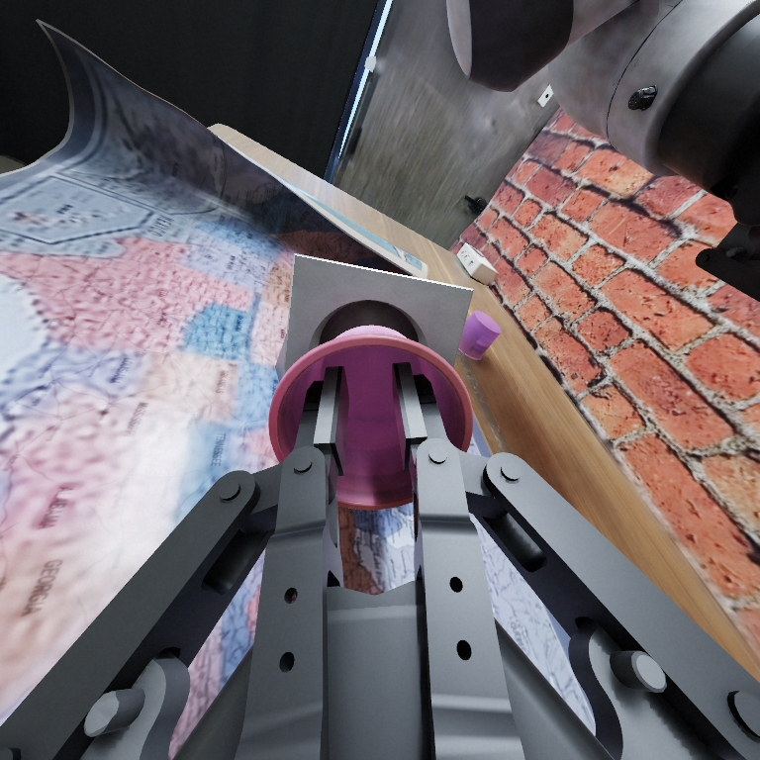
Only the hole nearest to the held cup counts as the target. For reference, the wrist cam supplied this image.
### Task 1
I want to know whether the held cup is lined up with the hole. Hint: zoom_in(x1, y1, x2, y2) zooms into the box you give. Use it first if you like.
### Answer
zoom_in(240, 270, 480, 510)
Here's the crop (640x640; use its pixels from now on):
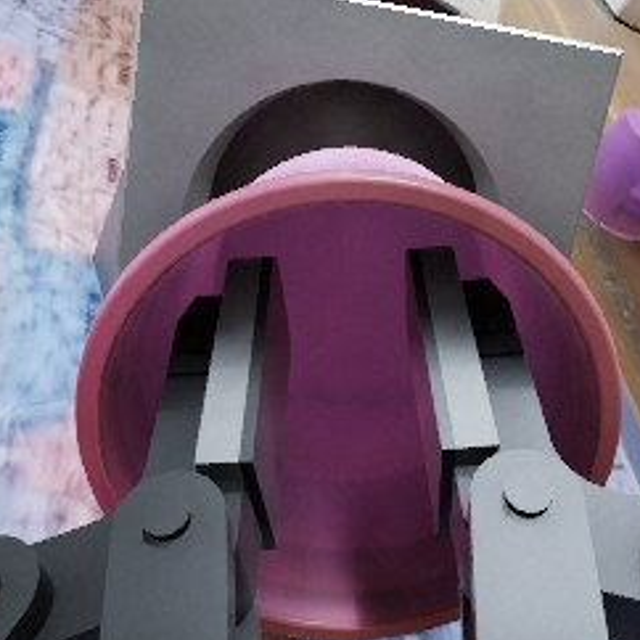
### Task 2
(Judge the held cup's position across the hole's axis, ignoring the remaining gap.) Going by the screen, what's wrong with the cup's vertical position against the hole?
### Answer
It's low
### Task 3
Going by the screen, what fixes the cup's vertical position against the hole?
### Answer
Bring it higher
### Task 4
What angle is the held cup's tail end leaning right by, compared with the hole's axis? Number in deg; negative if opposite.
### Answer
0
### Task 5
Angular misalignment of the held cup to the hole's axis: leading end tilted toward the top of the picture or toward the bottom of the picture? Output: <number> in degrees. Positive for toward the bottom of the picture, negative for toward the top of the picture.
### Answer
-7
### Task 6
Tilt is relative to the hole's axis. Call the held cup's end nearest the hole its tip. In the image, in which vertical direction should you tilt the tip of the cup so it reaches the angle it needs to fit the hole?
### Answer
Down
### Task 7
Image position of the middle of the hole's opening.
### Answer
(343, 249)
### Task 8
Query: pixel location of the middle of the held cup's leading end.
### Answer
(349, 287)
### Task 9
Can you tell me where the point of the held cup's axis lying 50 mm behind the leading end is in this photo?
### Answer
(352, 429)
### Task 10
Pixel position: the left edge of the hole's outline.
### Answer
(179, 250)
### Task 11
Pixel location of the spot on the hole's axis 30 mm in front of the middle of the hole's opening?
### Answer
(342, 288)
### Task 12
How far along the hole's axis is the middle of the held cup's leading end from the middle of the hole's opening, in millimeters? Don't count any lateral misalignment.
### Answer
Unclear from nearly end-on: probably 0 to 15 mm. A look from the side would settle it.
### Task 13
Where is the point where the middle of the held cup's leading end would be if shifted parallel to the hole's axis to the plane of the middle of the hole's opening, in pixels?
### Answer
(349, 280)
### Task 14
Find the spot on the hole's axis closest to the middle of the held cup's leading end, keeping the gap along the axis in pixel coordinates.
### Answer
(343, 255)
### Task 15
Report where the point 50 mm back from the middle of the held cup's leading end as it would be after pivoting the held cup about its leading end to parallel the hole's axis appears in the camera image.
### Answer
(350, 388)
